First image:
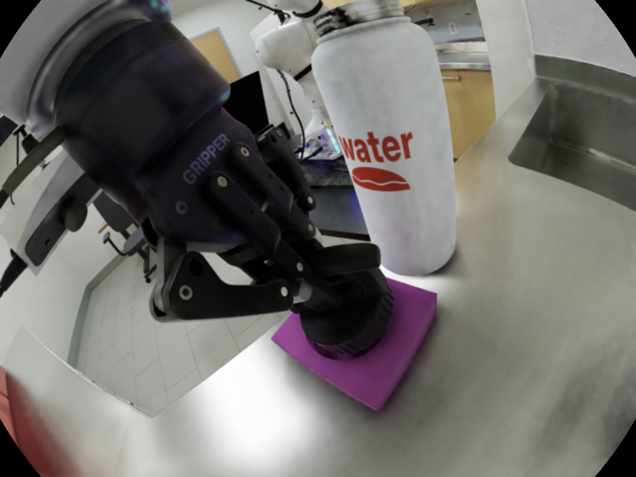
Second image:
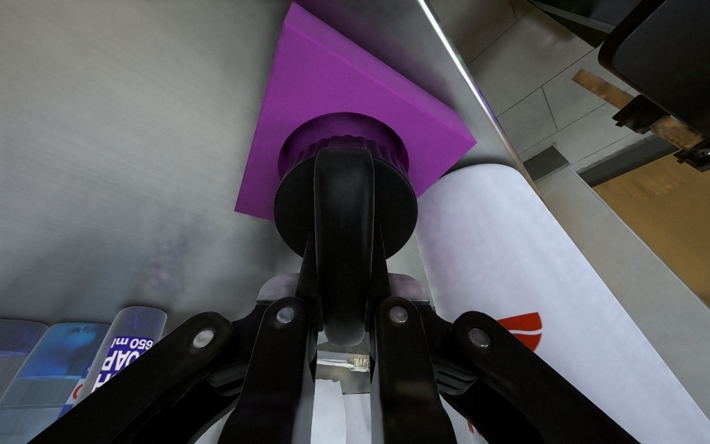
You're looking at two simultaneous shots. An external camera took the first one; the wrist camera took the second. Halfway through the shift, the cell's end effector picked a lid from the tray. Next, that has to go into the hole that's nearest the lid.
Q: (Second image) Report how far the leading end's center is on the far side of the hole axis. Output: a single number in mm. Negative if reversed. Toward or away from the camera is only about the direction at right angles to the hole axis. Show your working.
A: The second image: leading end at (347, 199), hole at (344, 175)
The first image: leading end at (352, 311), hole at (345, 319)
Let g be the gap along the axis, d the offset away from the second image's camera, and s the offset to the right in the second image
s ≈ 0.6 mm
In the second image it looks 12.7 mm out along the axis: 0.65 g + 0.76 d = 12.7
In the first image it looks 2.6 mm out along the axis: 0.55 g - 0.41 d + 0.73 s = 2.6
Solving: g = 10.0 mm, d = 8.2 mm
Answer: 8.2

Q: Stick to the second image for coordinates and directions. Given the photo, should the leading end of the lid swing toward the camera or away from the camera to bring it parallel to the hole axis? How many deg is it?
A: Toward, 15°

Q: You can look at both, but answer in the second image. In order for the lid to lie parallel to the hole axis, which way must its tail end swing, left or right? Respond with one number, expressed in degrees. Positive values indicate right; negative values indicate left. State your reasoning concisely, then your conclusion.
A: Leading end at (347, 199)
50 mm back along its center line: (345, 267)
If it were straight, that would be at (352, 286)
The difference has a component of 6.2 px left
At about 2.53 px/mm, that's 6.2 / 2.53 = 2.5 mm
Its tail end leans asin(2.5 / 50) = 3° that way, so its leading end points right
Answer: 3
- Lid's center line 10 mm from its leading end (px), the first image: (345, 305)
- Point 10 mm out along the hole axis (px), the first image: (342, 313)
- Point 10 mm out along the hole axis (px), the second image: (345, 188)
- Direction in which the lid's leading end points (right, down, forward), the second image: [-0.01, -0.60, 0.80]
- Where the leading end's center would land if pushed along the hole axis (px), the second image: (346, 186)
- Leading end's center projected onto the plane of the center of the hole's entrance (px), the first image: (355, 317)

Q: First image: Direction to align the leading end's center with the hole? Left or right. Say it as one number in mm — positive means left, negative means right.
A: 7.5

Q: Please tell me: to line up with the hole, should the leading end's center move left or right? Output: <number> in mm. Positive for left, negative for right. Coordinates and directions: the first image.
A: 7.5
